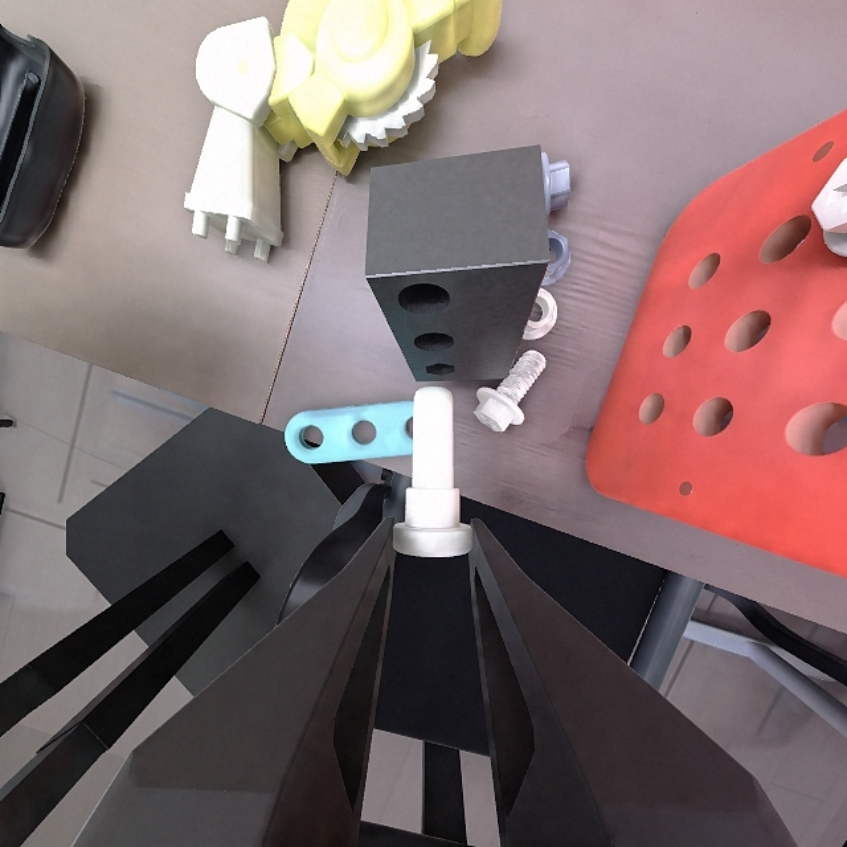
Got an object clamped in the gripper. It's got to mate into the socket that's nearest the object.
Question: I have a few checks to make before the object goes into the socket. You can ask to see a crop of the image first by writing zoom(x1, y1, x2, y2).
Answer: zoom(330, 280, 610, 560)
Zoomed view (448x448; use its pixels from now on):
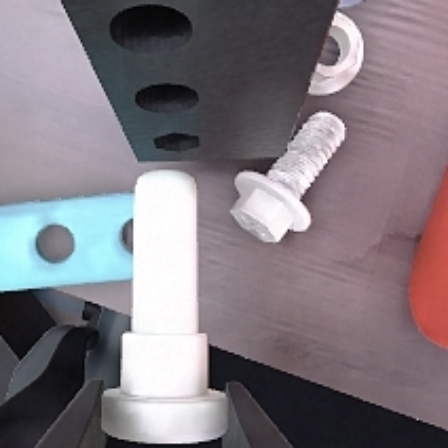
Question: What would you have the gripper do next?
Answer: It's lined up and straight, so guide it straight in.
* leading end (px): (165, 176)
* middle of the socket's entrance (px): (166, 99)
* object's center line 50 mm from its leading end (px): (164, 402)
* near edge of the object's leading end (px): (165, 167)
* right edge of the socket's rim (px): (199, 99)
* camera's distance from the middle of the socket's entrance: 12.5 cm
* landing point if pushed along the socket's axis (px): (166, 98)
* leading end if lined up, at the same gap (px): (166, 177)
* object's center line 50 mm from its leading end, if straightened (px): (165, 402)
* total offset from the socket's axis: 0.4 mm
